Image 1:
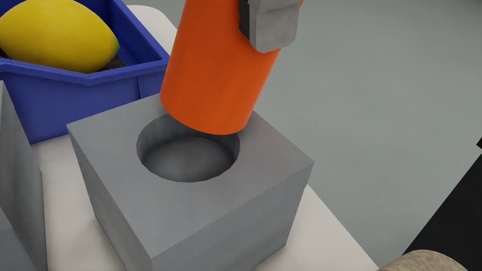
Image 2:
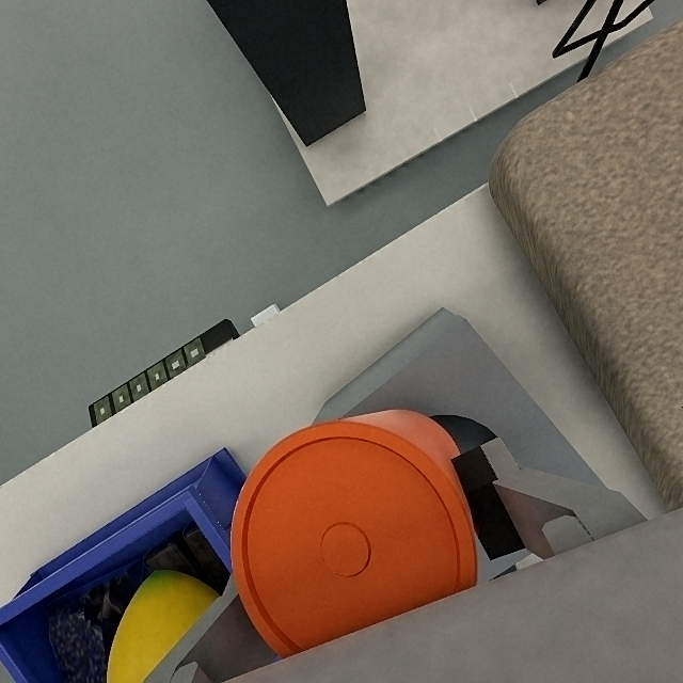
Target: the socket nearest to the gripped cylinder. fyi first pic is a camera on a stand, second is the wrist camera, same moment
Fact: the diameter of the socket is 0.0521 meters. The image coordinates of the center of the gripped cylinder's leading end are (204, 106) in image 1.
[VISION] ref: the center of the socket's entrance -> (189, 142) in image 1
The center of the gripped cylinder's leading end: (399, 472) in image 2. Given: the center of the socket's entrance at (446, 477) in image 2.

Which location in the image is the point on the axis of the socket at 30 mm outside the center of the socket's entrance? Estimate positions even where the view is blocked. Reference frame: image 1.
(189, 95)
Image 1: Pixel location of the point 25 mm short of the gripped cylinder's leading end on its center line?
(219, 65)
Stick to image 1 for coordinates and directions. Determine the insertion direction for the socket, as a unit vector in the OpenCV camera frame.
[-0.09, 0.74, 0.67]
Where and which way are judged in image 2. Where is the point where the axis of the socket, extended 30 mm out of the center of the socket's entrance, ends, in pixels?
(456, 518)
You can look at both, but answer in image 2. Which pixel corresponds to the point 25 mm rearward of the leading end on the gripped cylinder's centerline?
(390, 485)
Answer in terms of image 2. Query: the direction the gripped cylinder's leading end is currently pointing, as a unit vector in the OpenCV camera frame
[0.25, 0.13, 0.96]
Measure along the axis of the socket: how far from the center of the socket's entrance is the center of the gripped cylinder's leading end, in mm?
9.7 mm
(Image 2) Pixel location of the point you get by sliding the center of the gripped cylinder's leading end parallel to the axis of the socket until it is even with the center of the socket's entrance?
(399, 462)
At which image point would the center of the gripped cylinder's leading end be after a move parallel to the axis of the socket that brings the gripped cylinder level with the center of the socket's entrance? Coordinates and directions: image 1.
(203, 120)
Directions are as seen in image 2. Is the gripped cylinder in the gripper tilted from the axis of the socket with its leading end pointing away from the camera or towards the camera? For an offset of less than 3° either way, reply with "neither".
Away
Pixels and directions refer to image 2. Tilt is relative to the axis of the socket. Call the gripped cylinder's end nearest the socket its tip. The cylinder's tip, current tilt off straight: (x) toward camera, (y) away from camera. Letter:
y
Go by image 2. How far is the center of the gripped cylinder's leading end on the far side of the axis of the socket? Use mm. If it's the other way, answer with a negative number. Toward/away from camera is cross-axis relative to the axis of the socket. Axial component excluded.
-8.1
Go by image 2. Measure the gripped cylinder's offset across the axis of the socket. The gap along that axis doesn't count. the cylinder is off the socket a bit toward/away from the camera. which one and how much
toward, 8.1 mm
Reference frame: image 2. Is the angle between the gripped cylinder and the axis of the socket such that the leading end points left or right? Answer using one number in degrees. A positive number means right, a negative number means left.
5
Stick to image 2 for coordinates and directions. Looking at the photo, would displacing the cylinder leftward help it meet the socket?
No
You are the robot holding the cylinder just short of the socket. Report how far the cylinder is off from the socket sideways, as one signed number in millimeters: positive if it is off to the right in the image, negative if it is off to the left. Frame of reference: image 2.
-17.9 mm
